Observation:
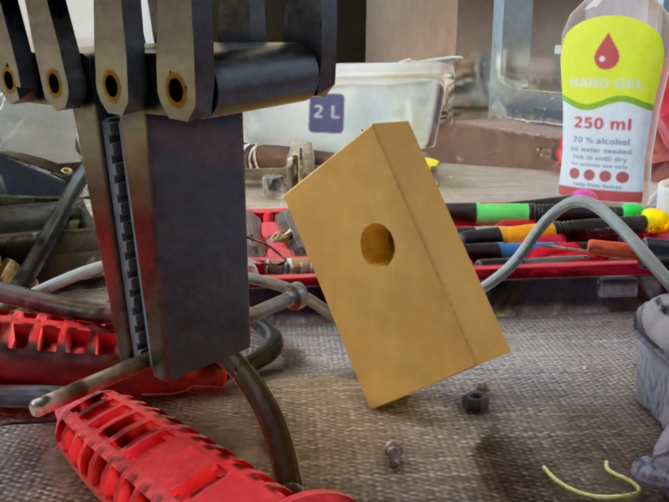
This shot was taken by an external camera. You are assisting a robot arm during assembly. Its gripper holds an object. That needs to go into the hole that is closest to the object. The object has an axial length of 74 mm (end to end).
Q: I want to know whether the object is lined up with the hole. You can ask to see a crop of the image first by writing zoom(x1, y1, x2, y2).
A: zoom(210, 190, 410, 390)
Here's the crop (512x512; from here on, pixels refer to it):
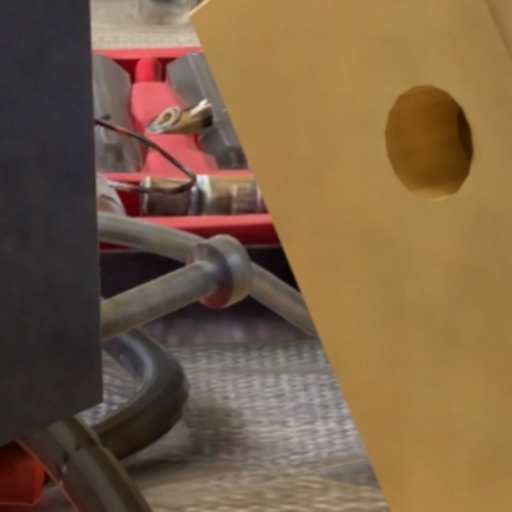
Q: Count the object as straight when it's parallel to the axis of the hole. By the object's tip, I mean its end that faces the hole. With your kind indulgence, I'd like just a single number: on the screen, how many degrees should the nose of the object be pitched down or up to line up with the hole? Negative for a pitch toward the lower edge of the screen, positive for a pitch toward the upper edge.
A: -7°
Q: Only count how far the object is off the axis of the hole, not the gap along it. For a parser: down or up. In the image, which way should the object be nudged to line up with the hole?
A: up
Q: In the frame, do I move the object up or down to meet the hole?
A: up
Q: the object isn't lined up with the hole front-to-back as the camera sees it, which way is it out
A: back, away from the camera
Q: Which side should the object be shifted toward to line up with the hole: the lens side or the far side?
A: the lens side
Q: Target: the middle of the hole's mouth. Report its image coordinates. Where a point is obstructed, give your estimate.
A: (428, 142)
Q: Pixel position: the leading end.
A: (235, 264)
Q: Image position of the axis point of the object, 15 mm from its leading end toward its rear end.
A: (120, 313)
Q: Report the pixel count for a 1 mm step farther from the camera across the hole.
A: 6.7
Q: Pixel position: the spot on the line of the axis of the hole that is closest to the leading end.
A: (239, 183)
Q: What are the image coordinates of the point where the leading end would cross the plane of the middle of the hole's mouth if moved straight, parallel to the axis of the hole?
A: (423, 217)
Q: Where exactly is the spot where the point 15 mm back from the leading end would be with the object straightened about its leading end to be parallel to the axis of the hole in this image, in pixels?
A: (117, 293)
